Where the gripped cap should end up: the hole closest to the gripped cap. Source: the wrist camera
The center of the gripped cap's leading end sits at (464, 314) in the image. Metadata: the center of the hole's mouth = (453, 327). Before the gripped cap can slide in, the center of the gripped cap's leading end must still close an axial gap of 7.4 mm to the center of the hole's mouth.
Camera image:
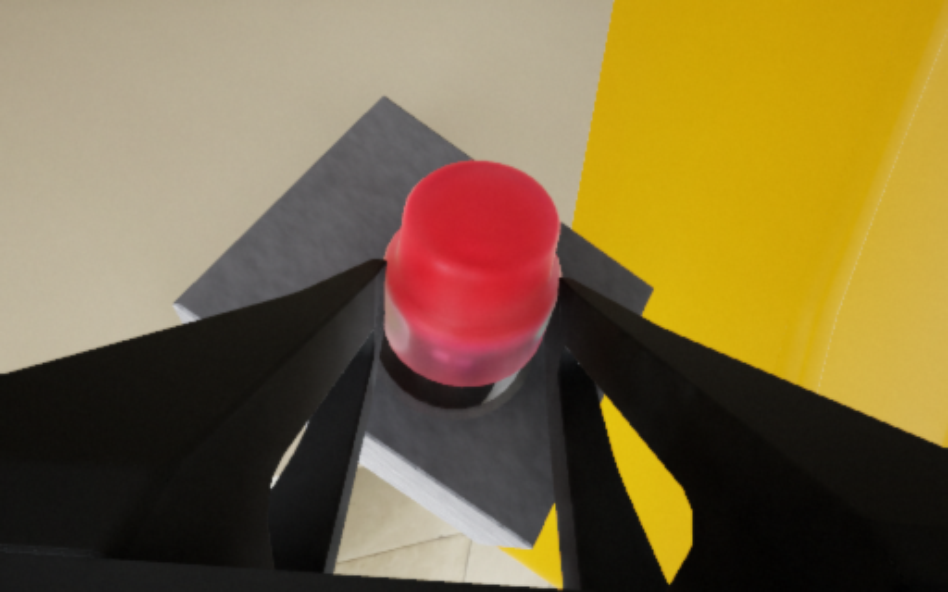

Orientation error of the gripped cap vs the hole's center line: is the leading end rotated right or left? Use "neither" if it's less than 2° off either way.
right
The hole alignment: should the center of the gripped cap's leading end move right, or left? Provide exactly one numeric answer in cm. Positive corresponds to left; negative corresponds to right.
0.03
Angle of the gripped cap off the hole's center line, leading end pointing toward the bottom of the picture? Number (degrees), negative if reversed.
16.2
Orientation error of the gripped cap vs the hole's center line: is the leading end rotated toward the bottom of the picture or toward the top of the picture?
down
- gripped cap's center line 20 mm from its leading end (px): (475, 248)
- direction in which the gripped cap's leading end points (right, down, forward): [-0.11, 0.62, 0.77]
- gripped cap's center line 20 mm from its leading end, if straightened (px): (496, 276)
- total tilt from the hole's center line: 19.3°
